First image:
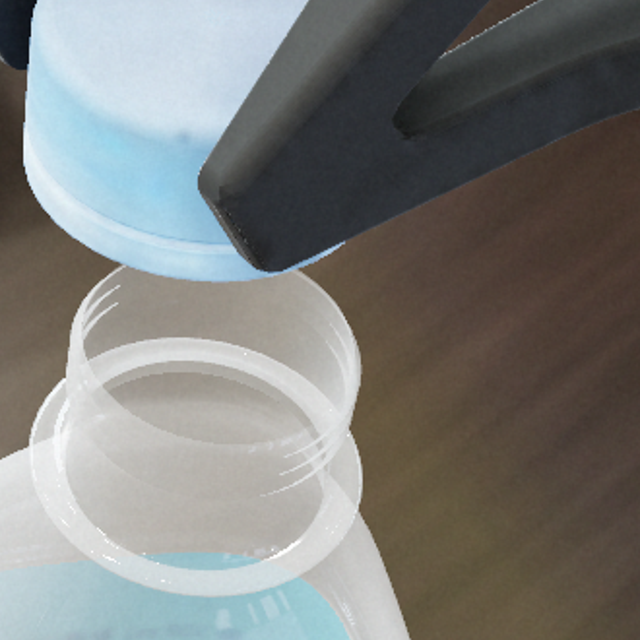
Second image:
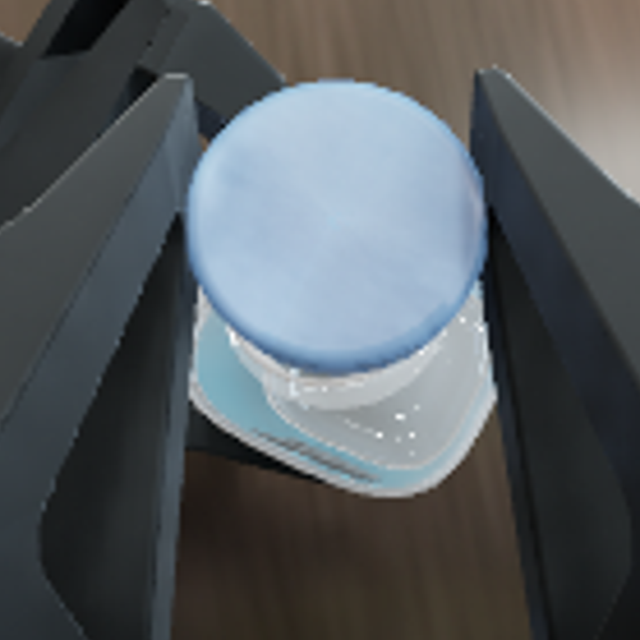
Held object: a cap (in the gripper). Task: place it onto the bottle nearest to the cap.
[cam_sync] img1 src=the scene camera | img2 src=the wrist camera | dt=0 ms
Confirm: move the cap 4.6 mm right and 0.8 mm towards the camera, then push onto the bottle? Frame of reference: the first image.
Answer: Not yet. Tilt the cap's upper end 3° right and 3° towards the camera, pivoting on its leading end. Then make that move, and guide it straight on.
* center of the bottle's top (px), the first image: (219,344)
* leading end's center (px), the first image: (200,167)
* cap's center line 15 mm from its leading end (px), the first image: (216,26)
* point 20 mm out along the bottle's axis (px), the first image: (251,184)
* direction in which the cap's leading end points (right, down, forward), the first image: [-0.10, 0.69, 0.71]
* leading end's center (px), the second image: (338,243)
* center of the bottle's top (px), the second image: (322,287)
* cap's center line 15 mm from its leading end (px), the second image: (336,219)
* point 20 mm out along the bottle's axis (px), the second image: (304,266)
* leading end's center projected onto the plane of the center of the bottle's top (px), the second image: (352,268)
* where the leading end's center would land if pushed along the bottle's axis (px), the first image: (171,329)

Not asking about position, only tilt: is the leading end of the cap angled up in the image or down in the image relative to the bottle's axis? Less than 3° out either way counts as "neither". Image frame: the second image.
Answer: neither
